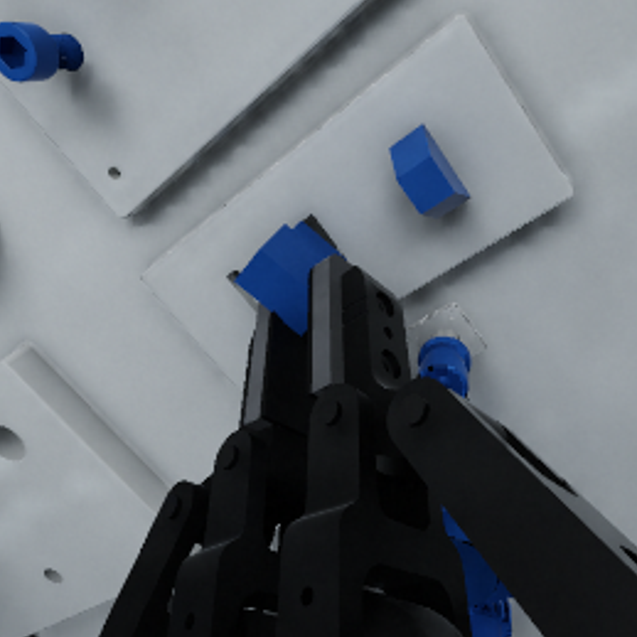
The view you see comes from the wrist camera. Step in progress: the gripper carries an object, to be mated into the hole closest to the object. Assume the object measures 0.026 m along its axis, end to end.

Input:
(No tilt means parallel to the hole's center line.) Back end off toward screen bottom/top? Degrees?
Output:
Toward screen bottom, 5°
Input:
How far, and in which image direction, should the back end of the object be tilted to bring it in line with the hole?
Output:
4° to the right
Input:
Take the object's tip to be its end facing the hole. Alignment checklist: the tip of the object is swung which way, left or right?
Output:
right
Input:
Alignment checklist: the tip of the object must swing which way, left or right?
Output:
left
